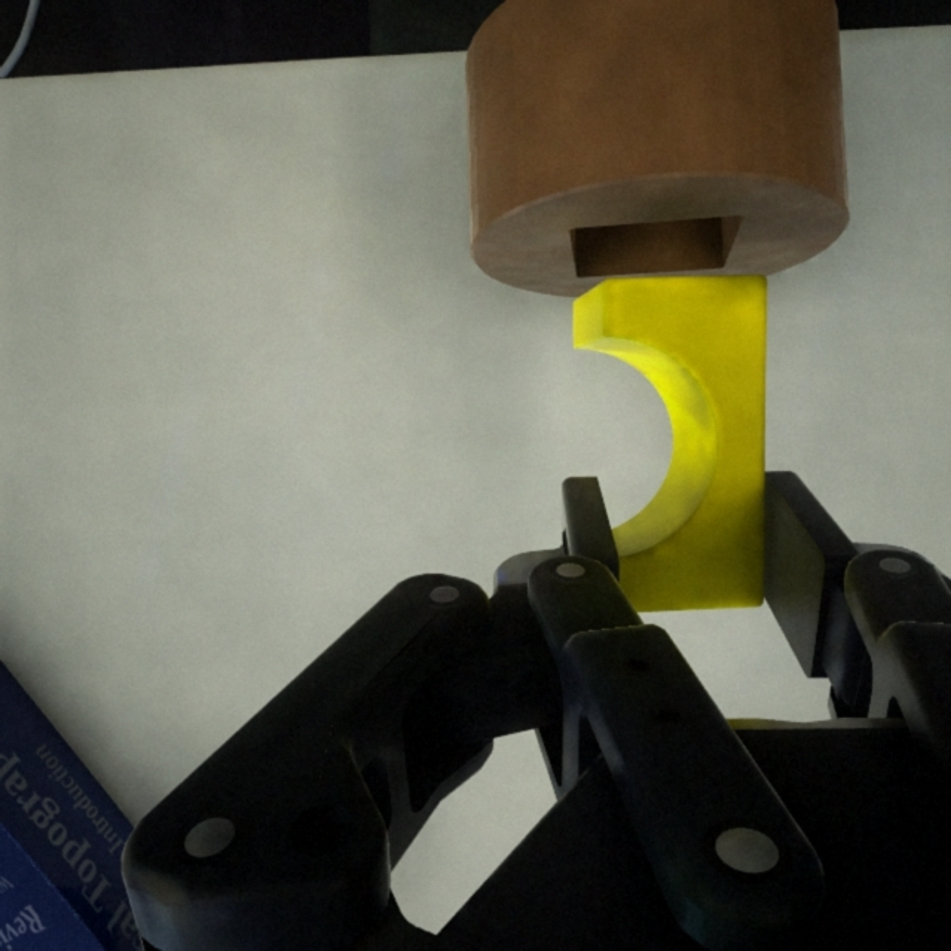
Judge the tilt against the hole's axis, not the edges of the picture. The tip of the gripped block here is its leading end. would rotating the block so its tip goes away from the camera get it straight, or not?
yes
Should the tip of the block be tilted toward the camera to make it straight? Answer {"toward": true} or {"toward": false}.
{"toward": false}
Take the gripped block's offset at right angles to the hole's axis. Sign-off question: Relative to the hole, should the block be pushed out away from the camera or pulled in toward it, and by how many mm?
Out away from the camera, 13 mm
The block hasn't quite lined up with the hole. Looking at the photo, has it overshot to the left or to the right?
It has overshot to the right.
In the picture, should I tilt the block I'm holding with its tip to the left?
Yes
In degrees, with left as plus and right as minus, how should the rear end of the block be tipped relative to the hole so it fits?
-2°
